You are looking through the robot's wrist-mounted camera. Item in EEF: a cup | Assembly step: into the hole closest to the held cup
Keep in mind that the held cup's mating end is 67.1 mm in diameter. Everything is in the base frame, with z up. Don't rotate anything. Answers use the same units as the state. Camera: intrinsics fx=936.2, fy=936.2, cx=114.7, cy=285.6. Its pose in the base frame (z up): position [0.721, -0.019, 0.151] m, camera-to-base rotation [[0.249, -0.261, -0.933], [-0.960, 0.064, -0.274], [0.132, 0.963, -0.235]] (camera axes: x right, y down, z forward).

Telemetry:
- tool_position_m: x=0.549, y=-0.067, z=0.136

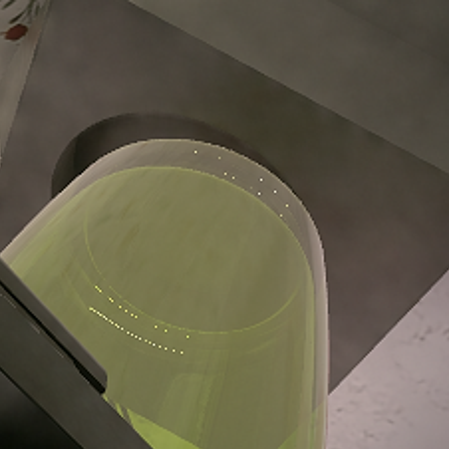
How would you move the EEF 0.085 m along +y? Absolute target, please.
x=0.549, y=0.018, z=0.136

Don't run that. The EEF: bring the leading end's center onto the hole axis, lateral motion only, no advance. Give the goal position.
x=0.539, y=-0.062, z=0.137
